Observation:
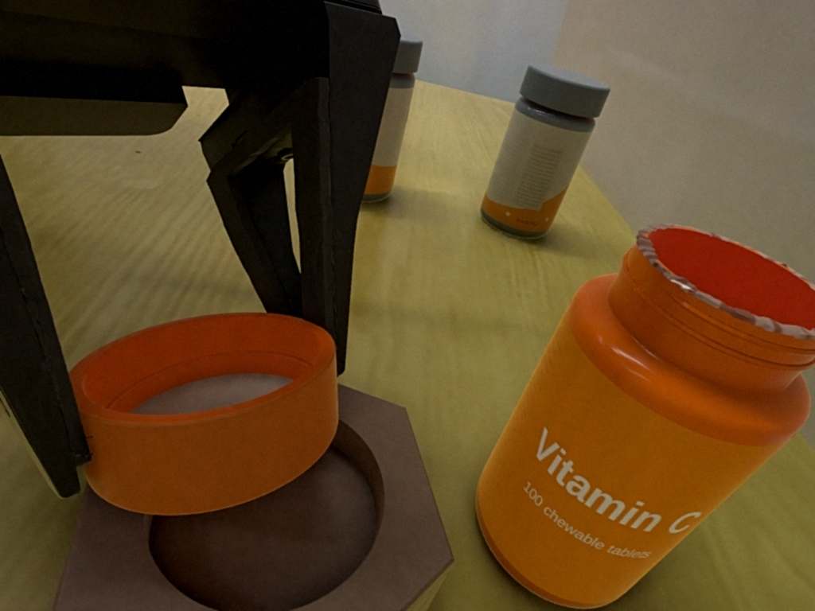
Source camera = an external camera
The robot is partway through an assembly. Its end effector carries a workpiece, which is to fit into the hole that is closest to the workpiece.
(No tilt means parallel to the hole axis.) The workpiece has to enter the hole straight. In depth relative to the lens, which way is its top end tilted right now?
Away from the lens

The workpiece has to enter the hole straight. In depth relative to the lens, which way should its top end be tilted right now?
Toward the lens

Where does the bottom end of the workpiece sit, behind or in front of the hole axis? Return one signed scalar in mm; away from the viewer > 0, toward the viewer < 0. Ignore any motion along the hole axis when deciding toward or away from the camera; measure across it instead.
7.6

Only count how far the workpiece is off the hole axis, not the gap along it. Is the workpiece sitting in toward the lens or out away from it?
out

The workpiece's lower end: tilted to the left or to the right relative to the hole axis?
Right

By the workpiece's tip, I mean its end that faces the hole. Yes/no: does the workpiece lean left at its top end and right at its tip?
yes

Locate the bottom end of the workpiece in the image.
(222, 432)

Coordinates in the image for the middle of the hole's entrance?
(272, 488)

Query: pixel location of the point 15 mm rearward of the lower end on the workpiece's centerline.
(212, 370)

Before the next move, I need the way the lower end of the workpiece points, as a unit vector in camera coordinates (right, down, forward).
[0.00, 0.94, 0.34]

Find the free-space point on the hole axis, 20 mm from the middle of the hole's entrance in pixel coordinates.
(278, 431)

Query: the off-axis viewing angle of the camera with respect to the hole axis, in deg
32°

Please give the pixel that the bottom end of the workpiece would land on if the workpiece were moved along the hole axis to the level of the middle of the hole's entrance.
(222, 462)

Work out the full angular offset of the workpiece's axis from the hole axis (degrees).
21°
